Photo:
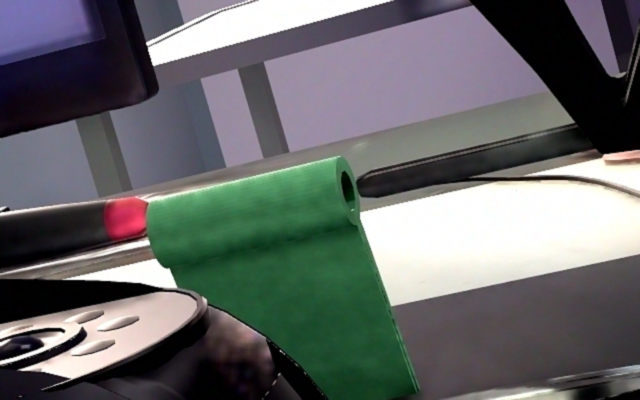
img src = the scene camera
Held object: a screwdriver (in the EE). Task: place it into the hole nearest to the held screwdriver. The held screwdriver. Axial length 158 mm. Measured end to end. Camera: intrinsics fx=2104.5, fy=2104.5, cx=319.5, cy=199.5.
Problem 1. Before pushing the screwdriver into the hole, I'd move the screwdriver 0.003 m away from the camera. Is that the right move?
Yes. It's already straight, so go ahead.
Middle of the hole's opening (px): [348, 190]
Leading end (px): [359, 187]
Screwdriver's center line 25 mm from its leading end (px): [444, 167]
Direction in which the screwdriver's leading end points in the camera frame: [-0.93, 0.21, 0.29]
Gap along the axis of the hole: 0.004 m
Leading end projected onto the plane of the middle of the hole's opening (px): [344, 190]
